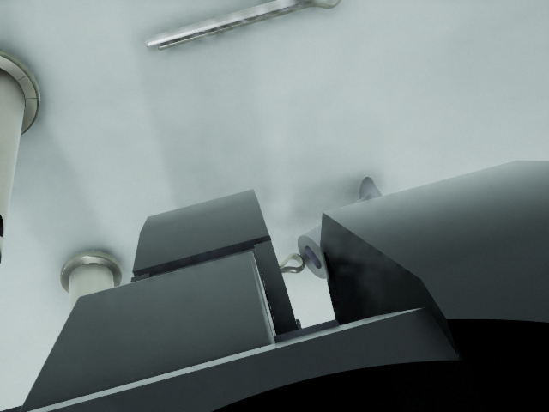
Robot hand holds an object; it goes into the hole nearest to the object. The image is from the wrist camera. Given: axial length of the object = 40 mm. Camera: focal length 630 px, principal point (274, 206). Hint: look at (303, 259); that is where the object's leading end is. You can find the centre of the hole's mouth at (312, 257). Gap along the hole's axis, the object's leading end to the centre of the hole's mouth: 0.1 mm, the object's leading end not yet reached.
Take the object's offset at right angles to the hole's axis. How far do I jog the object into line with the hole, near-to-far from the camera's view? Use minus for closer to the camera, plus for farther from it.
-6.6 mm
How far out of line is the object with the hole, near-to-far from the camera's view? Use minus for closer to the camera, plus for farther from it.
+6.6 mm
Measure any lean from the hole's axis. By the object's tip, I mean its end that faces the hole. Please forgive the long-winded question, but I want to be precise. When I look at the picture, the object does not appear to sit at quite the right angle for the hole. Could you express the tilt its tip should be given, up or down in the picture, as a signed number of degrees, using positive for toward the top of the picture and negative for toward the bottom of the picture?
+10.5°
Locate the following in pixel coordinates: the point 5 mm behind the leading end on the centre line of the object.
(289, 265)
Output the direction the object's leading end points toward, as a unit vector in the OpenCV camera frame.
[0.87, -0.28, 0.39]
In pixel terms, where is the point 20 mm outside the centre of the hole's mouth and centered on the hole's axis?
(259, 290)
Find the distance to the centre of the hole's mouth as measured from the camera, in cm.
19.2 cm
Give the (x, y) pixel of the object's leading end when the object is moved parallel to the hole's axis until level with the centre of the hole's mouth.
(303, 259)
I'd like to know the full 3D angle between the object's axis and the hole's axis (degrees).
10.5
